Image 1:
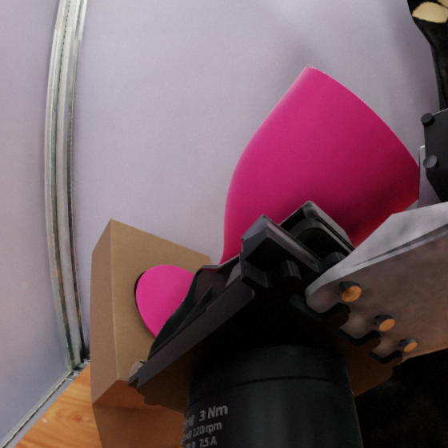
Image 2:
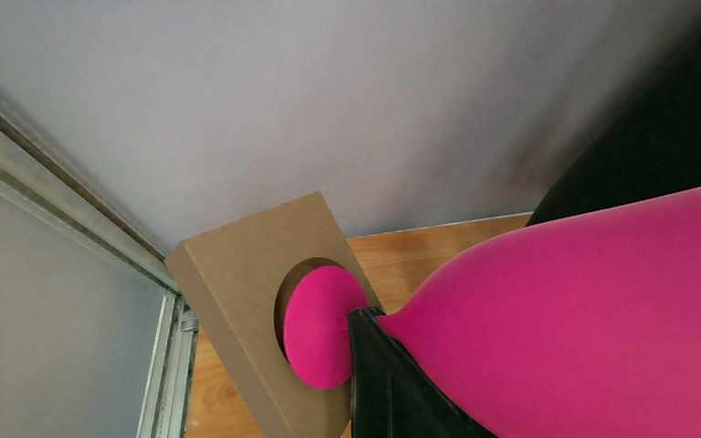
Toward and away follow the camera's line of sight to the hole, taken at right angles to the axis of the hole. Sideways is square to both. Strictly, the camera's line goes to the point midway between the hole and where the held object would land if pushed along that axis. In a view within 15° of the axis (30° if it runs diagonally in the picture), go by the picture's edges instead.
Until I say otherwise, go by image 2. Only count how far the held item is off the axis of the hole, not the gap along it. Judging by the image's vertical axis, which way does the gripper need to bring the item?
Up
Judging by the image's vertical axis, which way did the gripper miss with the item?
Down
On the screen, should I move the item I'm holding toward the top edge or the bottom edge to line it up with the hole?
top
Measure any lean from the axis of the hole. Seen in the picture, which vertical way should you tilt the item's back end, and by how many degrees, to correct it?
Up, 6°
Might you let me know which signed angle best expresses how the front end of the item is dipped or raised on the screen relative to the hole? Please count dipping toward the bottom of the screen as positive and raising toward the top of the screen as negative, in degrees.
-6°
